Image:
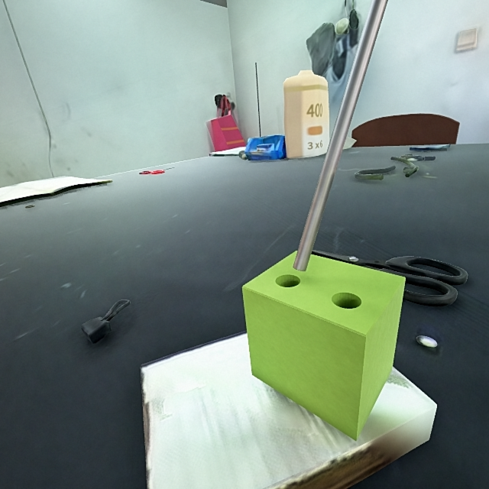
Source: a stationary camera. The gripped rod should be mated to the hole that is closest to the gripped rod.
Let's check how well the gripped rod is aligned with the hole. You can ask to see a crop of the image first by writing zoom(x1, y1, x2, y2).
zoom(230, 200, 340, 310)
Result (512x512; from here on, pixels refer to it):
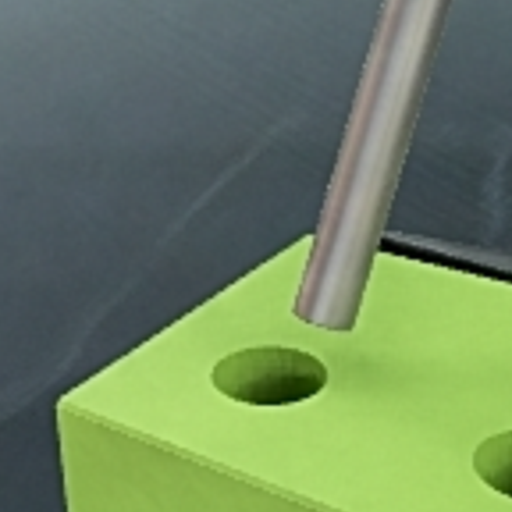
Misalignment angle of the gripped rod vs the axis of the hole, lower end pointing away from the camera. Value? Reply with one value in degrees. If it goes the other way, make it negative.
-16
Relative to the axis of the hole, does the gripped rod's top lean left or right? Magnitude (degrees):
right, 18 deg
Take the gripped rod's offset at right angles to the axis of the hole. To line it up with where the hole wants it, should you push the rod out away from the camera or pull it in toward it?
Pull in
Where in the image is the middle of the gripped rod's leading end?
[322, 321]
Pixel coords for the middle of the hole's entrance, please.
[268, 374]
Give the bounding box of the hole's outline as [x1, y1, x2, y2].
[210, 346, 327, 405]
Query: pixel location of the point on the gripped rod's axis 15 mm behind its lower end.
[376, 141]
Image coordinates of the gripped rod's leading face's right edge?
[352, 330]
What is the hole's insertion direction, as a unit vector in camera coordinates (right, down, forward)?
[0.09, 0.92, 0.39]
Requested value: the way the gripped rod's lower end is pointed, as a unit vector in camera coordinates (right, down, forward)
[-0.25, 0.95, 0.16]
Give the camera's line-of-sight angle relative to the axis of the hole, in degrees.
59 deg
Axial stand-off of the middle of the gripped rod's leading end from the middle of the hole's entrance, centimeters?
0.30 cm
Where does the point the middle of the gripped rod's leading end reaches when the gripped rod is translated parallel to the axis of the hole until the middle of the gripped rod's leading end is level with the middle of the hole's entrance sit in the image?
[322, 354]
